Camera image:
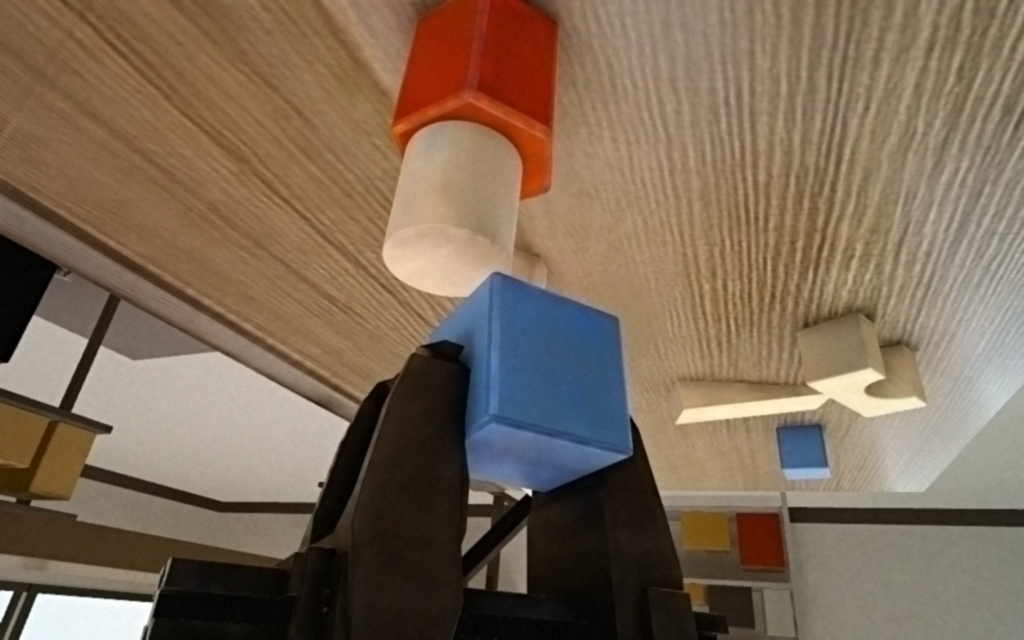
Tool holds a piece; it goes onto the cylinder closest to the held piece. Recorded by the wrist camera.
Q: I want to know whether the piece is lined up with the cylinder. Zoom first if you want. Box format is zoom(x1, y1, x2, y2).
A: zoom(290, 60, 840, 610)
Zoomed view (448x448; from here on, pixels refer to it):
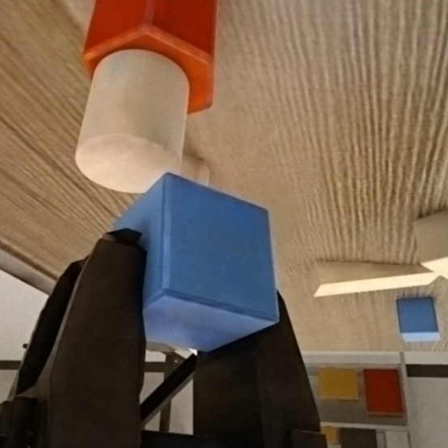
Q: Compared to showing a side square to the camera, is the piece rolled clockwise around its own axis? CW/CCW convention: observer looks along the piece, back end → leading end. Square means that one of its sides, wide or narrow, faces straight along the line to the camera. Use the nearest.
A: Yes
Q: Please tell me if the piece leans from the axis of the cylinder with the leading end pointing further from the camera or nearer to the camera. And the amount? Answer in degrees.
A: Further, 5°
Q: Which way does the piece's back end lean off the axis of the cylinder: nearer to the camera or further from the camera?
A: Nearer
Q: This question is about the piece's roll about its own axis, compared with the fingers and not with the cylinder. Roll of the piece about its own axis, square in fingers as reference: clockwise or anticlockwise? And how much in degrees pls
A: Anticlockwise, 1°
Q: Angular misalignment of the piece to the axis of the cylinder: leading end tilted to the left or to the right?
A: Left
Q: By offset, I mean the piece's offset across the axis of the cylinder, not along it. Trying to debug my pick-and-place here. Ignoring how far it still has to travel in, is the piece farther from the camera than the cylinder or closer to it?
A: Closer
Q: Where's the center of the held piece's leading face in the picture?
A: x=188, y=216
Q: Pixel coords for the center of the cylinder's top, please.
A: x=127, y=167
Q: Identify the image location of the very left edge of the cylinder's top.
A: x=74, y=161
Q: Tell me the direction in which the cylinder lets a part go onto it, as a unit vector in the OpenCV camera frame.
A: [0.08, -0.88, 0.46]
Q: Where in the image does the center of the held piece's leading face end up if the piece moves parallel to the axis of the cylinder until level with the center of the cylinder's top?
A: x=192, y=165
